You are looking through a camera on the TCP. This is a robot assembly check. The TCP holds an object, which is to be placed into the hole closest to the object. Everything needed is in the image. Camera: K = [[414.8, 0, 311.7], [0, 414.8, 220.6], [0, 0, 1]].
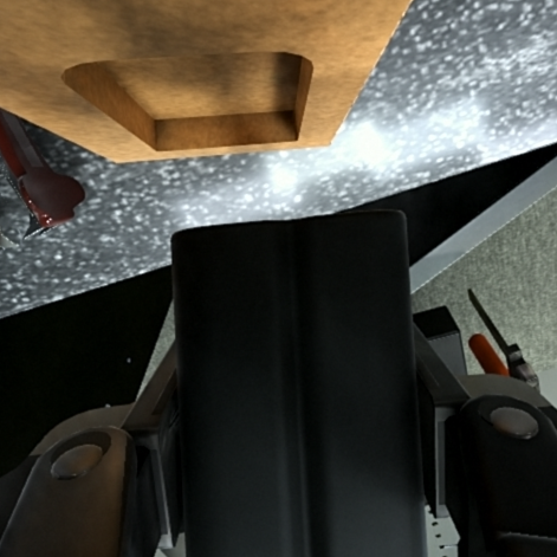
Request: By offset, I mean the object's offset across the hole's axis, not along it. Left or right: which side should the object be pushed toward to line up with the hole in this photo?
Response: left
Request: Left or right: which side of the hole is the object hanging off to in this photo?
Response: right
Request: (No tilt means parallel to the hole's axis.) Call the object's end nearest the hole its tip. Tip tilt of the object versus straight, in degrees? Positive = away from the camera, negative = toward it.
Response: +4°
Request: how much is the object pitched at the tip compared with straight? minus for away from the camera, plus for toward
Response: -4°
